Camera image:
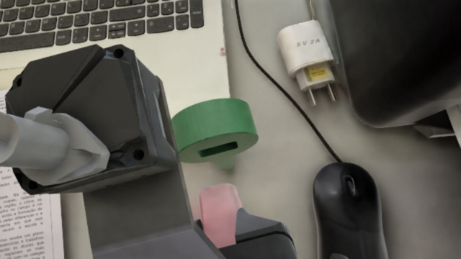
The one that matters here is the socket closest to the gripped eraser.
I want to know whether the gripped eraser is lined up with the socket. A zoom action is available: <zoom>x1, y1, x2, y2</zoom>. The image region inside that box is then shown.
<zoom>130, 89, 300, 259</zoom>
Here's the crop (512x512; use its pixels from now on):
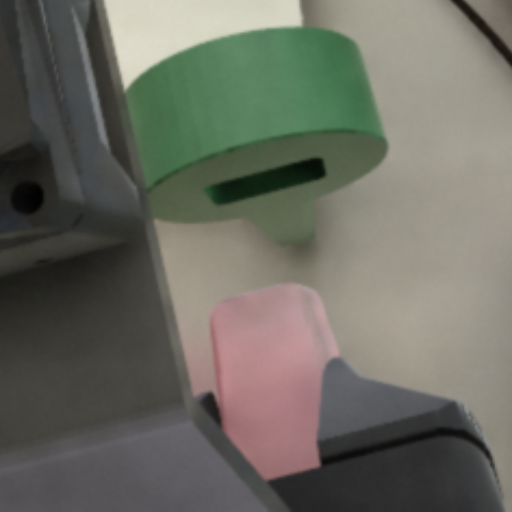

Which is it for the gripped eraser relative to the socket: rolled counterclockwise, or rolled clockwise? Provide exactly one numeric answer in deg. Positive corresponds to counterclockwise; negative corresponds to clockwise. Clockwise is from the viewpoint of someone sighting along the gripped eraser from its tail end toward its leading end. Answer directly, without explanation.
9

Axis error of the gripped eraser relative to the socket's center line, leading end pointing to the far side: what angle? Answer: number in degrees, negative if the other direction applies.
-1

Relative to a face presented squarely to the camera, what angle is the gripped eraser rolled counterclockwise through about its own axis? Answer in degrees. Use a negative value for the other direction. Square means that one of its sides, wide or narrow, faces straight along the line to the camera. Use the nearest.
15

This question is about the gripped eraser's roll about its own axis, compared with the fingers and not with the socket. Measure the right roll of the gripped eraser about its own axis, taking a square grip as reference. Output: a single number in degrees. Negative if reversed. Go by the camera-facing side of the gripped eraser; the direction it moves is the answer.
-6
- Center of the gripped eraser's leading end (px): (261,292)
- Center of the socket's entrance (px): (266,182)
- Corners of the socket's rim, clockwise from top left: (200,187), (321,155), (327,177), (216,206)
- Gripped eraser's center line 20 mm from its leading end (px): (282,384)
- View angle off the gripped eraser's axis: 82 degrees
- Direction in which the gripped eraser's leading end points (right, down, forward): [-0.24, -0.92, 0.31]
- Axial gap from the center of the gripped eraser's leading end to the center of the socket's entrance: 24.2 mm
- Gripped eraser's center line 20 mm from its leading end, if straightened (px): (282,384)
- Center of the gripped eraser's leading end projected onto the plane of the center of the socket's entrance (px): (237,188)
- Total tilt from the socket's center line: 1 degree
